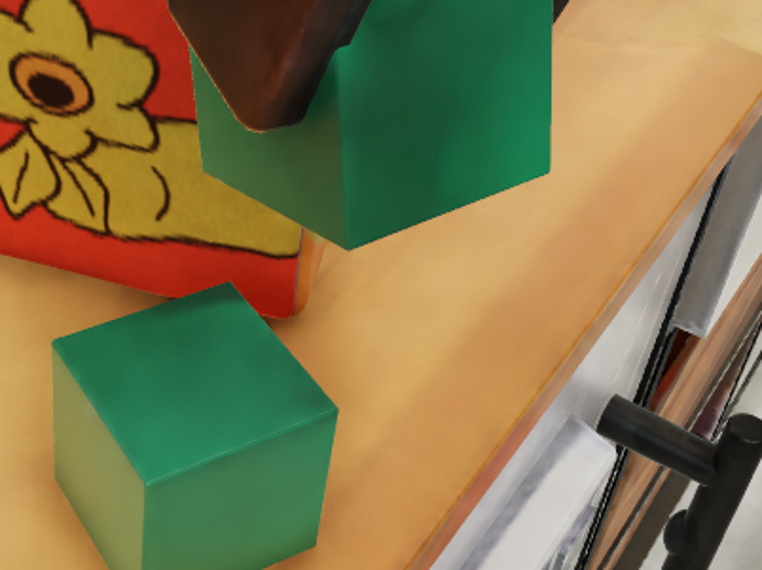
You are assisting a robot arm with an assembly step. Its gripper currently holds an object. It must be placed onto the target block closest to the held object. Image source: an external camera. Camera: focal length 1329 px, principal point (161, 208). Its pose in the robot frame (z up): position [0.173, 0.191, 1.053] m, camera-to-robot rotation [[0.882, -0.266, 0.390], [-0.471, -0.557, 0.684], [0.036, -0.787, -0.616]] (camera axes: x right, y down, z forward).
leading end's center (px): (370, 173)
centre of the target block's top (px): (192, 372)
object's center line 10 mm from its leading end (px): (366, 94)
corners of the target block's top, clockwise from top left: (48, 338), (230, 277), (342, 409), (146, 486)
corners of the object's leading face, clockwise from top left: (200, 173), (388, 109), (552, 174), (347, 254)
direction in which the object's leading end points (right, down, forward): [0.11, 0.90, 0.42]
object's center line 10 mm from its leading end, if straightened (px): (382, 102)
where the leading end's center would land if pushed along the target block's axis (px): (334, 389)
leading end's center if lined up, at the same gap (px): (207, 156)
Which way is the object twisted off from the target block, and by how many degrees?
Counterclockwise, 3°
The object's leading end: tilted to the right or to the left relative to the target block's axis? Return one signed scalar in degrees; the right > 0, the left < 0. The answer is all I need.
10
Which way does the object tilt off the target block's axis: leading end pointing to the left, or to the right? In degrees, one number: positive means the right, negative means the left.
10
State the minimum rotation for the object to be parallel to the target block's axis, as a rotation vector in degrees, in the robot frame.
[16, 1, 0]
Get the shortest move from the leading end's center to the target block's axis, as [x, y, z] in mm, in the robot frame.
[-15.8, 11.2, 0.0]
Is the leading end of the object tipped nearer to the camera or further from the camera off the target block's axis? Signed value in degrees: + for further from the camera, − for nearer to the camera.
-12
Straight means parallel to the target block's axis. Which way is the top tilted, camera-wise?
Away from the camera.
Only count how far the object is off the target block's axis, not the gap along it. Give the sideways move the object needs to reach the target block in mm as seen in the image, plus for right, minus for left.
-19.4 mm
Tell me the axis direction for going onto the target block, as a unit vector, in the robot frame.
[0.00, 0.00, -1.00]
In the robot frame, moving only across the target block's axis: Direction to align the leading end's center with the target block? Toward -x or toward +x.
-x
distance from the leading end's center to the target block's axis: 19.4 mm
